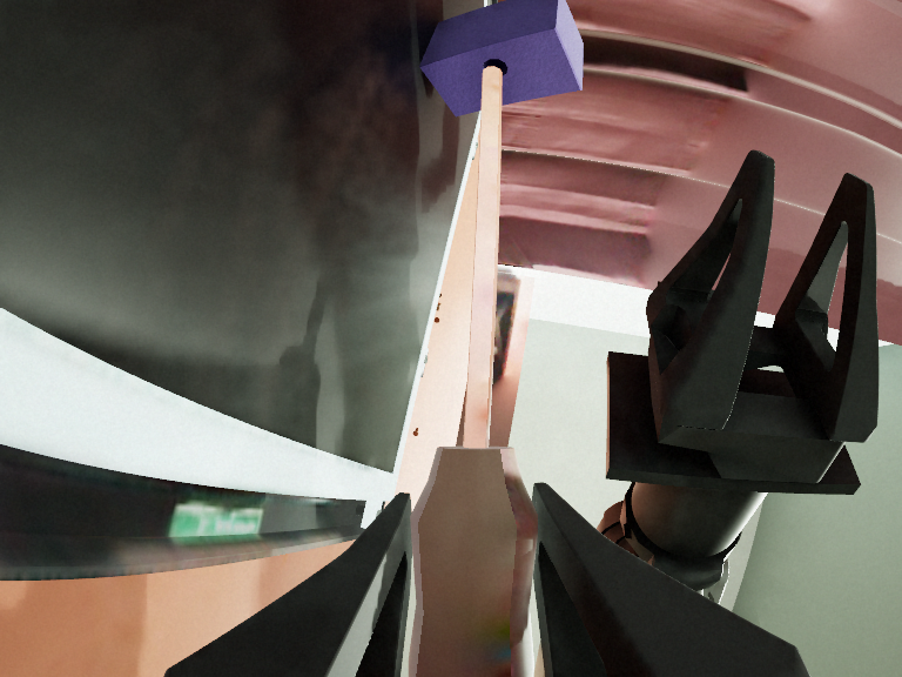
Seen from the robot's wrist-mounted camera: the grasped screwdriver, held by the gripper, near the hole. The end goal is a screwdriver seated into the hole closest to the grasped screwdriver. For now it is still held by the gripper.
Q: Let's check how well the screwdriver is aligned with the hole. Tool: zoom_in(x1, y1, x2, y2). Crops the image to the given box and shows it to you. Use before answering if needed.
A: zoom_in(440, 30, 560, 150)
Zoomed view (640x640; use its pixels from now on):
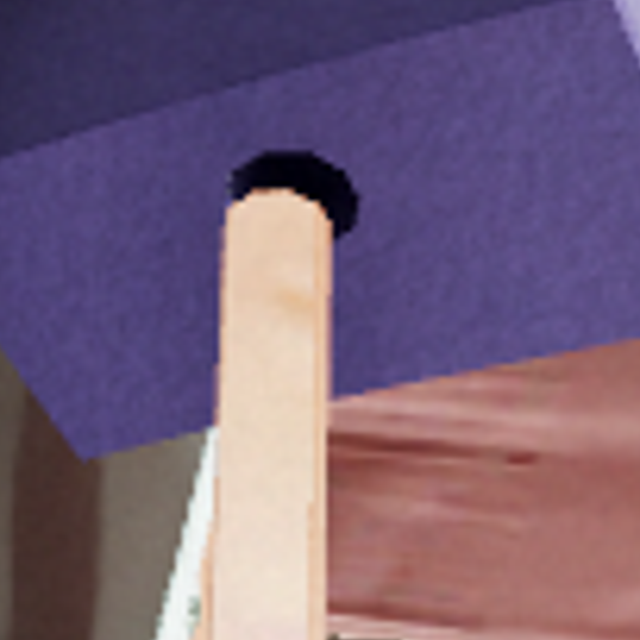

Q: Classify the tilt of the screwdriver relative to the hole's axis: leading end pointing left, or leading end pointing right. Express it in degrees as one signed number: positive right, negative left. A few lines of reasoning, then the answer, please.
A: Leading end at (276,224)
20 mm back along its center line: (279,487)
If it were straight, that would be at (221,448)
The difference has a component of 66.1 px right
At about 19.2 px/mm, that's 66.1 / 19.2 = 3.4 mm
Its back end leans asin(3.4 / 20) = 10° that way, so its leading end points left
Final answer: -10

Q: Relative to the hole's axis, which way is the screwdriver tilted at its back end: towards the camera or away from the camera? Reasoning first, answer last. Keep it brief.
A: Leading end at (276,224)
20 mm back along its center line: (279,487)
If it were straight, that would be at (221,448)
The difference has a component of 30.1 px away from the camera
At about 13.24 px/mm, that's 30.1 / 13.24 = 2.3 mm
Its back end leans asin(2.3 / 20) = 7° that way, so its leading end points towards the camera
Final answer: Away

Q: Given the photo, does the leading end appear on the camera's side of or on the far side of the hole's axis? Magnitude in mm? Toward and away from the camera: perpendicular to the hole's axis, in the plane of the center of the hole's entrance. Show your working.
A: Leading end at (276,224), hole at (291,201)
Gap along the axis ≈ 7.0 mm
Pushed straight in, it lands at (293,156)
Its miss has a component of 44.5 px towards the camera
Scale that way ≈ 12.68 px/mm
Offset = 44.5 / 12.68 = 3.5 mm
Final answer: 3.5 mm to the camera's side
